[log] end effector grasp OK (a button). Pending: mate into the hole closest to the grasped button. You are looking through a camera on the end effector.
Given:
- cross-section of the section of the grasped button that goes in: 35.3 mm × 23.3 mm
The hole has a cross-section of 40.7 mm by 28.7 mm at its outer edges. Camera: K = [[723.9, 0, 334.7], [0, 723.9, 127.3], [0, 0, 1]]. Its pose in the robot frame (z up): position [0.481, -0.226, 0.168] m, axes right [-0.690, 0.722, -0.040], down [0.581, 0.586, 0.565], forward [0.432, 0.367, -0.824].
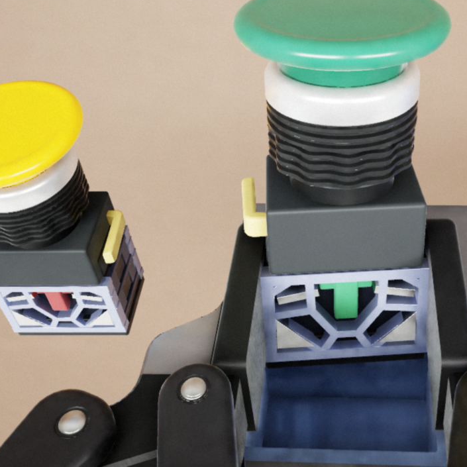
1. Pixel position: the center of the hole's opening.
(342, 390)

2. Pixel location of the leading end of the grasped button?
(341, 330)

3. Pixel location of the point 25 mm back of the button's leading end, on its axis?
(341, 241)

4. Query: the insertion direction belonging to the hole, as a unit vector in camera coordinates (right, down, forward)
[0.03, 0.82, 0.56]

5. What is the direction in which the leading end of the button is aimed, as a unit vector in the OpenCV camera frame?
[0.00, 0.89, 0.45]

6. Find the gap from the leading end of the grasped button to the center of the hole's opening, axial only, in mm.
9

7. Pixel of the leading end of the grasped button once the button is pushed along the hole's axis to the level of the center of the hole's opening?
(342, 356)

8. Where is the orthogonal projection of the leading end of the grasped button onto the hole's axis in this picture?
(341, 364)

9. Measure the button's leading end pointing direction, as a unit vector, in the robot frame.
[0.71, 0.69, 0.13]

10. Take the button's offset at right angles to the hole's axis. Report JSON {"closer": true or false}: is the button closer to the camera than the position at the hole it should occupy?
{"closer": false}

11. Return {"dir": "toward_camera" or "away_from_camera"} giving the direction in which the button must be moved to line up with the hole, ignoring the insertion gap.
{"dir": "toward_camera"}

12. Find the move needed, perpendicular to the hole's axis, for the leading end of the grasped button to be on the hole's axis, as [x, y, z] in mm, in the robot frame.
[-0.3, 0.3, 9.4]

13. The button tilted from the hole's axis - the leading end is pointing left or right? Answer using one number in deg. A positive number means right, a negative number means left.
-2

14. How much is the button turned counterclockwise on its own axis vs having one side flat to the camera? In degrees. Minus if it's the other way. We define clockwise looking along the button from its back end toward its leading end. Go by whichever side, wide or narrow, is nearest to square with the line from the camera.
5

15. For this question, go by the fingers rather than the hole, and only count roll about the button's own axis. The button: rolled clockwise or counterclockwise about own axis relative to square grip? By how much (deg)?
7° counterclockwise

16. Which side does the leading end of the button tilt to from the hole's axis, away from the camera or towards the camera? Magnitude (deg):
8° towards

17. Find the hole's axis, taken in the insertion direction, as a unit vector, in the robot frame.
[0.70, 0.71, 0.00]

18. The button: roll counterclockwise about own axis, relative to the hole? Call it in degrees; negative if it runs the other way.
8

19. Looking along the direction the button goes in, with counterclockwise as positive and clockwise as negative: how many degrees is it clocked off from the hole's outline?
8°
